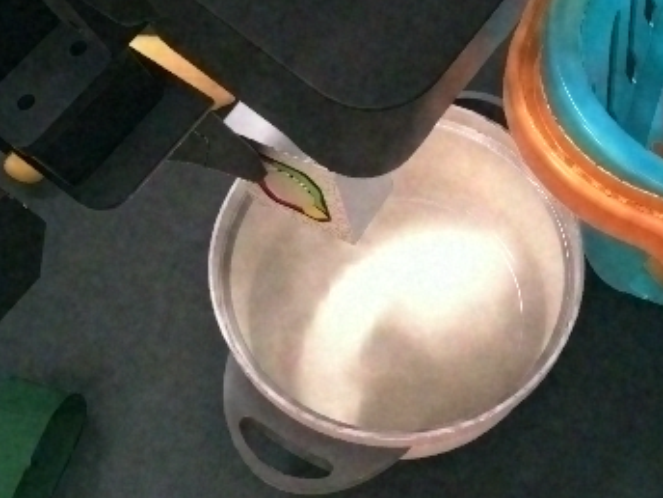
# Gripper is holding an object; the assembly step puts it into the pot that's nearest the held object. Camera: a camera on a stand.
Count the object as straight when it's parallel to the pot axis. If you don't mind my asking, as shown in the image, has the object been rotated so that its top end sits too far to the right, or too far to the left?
Its top end sits 7° too far to the left.
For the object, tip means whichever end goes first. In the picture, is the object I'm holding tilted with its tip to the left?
No
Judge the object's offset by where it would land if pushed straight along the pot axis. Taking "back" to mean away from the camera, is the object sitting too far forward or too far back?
too far back
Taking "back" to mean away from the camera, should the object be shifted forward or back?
forward
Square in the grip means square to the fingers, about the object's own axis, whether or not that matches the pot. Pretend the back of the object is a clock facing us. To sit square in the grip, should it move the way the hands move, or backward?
It should move the way the hands move, 9°.
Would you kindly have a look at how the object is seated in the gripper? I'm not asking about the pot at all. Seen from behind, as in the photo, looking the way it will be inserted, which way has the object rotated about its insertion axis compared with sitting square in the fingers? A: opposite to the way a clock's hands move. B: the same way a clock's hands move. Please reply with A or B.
A
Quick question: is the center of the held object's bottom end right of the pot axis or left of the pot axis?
left
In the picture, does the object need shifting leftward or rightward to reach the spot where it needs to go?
It needs shifting rightward.
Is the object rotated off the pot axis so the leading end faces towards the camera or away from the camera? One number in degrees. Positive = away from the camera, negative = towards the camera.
-6
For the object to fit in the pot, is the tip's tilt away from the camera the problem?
No
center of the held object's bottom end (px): (323, 196)
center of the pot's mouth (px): (399, 249)
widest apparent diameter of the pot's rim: 367 px
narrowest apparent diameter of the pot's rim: 331 px
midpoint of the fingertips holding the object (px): (283, 129)
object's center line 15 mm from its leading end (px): (312, 166)
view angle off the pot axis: 25 deg
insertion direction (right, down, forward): [-0.06, 0.48, 0.88]
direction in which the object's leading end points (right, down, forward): [0.08, 0.55, 0.83]
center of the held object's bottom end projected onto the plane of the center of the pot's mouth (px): (327, 219)
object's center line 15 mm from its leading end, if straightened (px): (319, 170)
